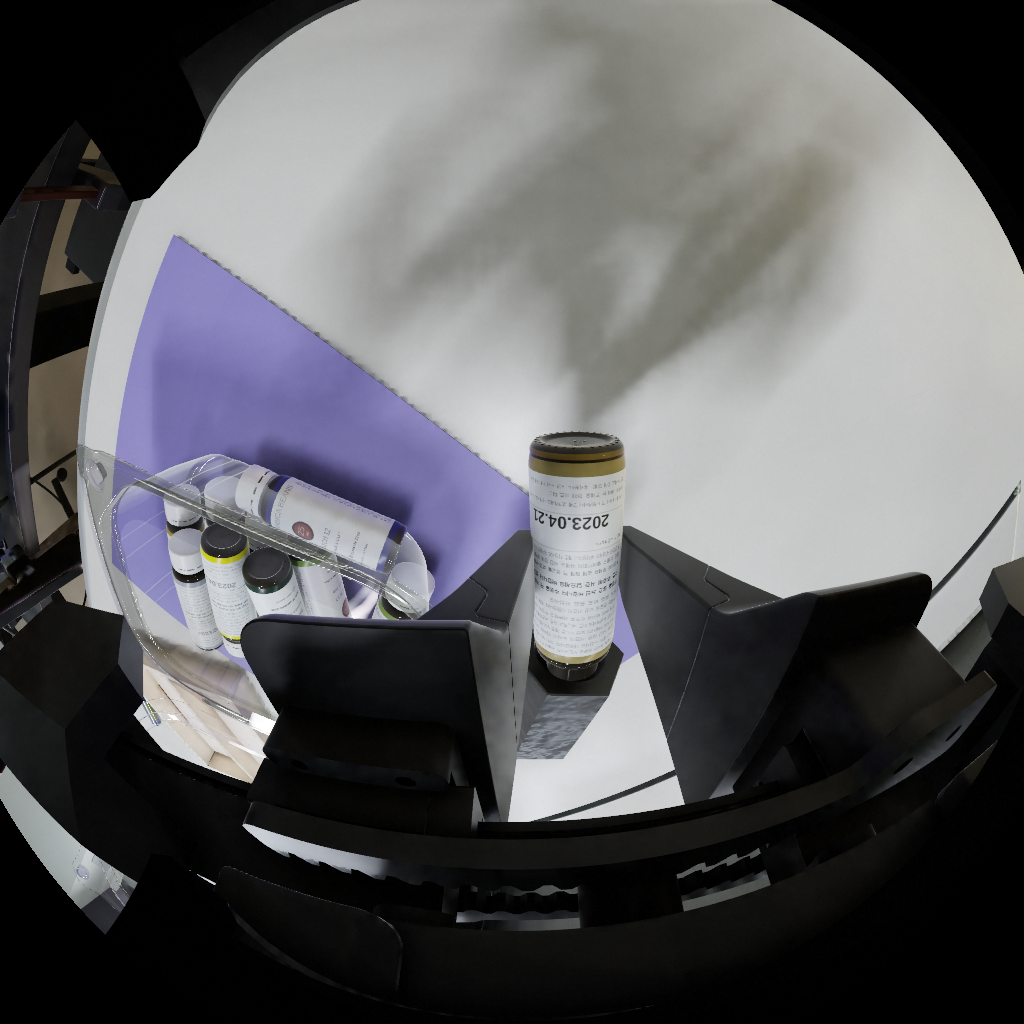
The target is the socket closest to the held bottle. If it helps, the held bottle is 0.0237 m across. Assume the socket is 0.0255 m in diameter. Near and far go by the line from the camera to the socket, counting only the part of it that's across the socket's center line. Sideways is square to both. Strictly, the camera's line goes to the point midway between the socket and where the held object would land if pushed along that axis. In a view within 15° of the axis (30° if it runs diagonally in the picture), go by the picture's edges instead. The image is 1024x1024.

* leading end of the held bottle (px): (572, 663)
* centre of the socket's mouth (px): (570, 651)
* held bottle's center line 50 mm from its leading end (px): (576, 515)
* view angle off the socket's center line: 44°
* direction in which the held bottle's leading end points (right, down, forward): [0.05, 0.93, 0.37]
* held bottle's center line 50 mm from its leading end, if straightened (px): (632, 534)
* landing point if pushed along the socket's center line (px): (567, 672)
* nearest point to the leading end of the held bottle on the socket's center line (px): (574, 642)
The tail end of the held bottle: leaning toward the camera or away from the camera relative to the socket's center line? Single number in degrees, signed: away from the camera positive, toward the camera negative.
2
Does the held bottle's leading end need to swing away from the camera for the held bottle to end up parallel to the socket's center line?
yes
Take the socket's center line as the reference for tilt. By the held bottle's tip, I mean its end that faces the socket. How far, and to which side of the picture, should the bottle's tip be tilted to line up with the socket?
17° to the left
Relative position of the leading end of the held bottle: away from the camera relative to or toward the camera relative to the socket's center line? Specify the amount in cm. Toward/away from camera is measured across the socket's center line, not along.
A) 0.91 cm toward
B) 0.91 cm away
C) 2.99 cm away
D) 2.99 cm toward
A
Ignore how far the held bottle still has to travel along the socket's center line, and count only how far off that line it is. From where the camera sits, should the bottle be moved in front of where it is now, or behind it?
behind
